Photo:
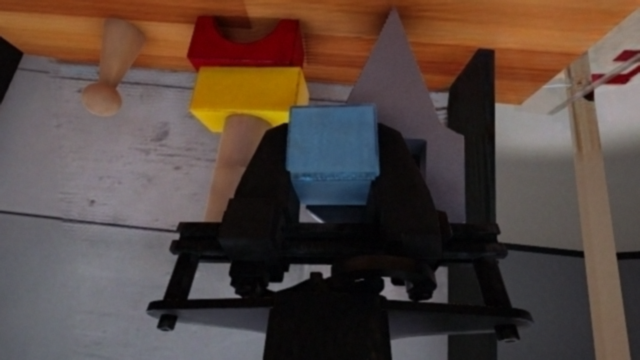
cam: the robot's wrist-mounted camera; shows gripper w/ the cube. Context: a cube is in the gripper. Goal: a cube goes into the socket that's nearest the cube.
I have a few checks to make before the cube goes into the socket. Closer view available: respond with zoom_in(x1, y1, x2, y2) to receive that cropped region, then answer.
zoom_in(220, 30, 490, 300)
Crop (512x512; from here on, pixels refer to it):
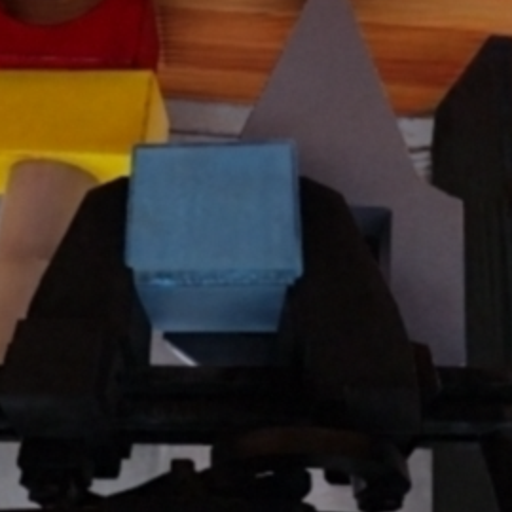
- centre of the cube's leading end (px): x=217, y=271
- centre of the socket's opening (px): x=311, y=270
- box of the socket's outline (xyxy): [230, 201, 391, 348]
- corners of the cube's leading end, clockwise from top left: x=152, y=215, x=283, y=213, x=288, y=333, x=146, y=333
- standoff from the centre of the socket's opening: 6 mm
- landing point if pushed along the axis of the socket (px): x=220, y=279
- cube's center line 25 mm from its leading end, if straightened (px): x=202, y=228

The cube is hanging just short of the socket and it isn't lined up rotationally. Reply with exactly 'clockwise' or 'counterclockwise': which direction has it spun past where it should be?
counterclockwise

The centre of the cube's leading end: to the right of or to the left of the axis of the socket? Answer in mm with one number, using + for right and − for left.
-21

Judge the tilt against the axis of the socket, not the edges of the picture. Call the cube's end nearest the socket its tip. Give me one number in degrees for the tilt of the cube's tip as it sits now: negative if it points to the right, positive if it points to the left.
+4.9°

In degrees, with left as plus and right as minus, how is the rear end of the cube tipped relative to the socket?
-4.9°

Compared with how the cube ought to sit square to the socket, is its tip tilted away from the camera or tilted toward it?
Toward it

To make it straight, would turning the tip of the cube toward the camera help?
No
